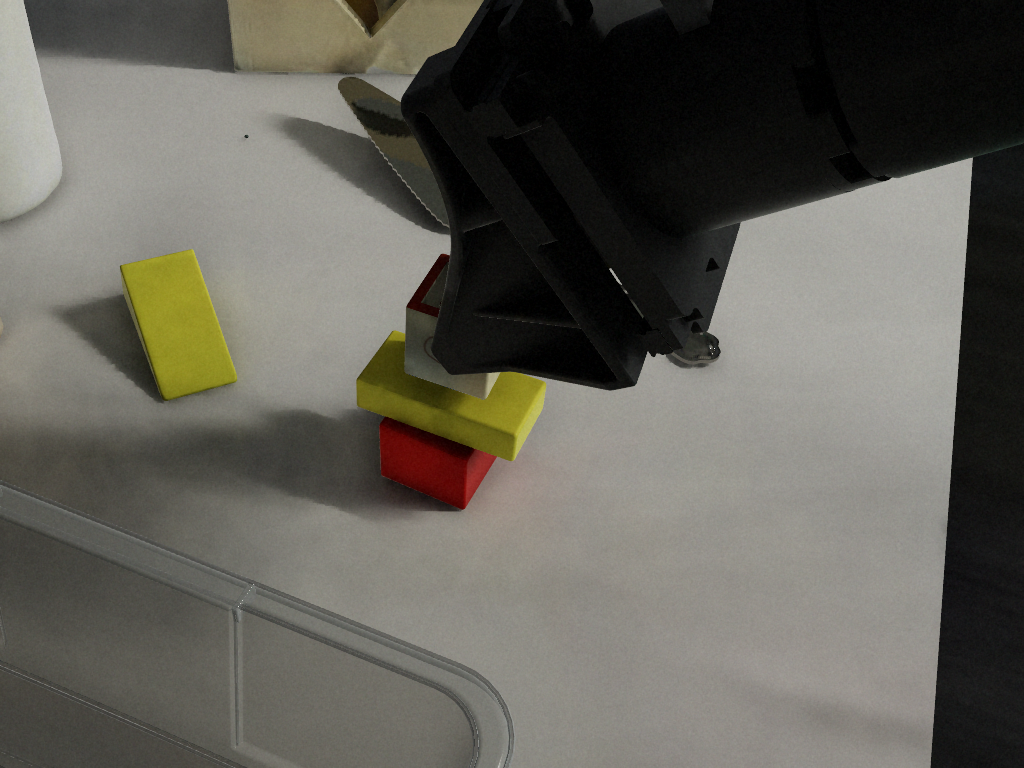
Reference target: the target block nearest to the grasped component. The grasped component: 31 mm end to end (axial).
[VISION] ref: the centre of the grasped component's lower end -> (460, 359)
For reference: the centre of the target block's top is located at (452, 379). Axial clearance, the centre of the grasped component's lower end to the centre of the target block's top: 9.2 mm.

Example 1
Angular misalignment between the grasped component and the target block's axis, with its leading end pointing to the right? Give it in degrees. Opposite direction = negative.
-1
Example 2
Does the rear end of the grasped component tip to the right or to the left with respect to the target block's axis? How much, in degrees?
Right, 1°
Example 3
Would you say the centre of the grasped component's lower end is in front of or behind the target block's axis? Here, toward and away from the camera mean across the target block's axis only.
Behind
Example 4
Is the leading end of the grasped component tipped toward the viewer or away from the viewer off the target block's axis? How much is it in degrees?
0°
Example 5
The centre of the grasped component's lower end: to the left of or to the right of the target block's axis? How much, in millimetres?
Right, 2.4 mm
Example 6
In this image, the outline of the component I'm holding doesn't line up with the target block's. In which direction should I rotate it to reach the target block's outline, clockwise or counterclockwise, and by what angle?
Clockwise, 2°.
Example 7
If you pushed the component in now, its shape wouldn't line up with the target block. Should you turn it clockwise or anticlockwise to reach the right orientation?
Turn it clockwise.
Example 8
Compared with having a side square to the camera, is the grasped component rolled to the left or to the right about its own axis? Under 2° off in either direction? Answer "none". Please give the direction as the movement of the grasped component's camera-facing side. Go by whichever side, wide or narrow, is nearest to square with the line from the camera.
Left
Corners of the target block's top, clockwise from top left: (393, 327), (547, 380), (516, 437), (355, 379)
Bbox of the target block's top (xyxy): [355, 327, 547, 437]
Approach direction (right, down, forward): [-0.08, 0.69, 0.72]
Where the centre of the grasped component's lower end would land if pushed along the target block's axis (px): (459, 377)
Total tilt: 1°
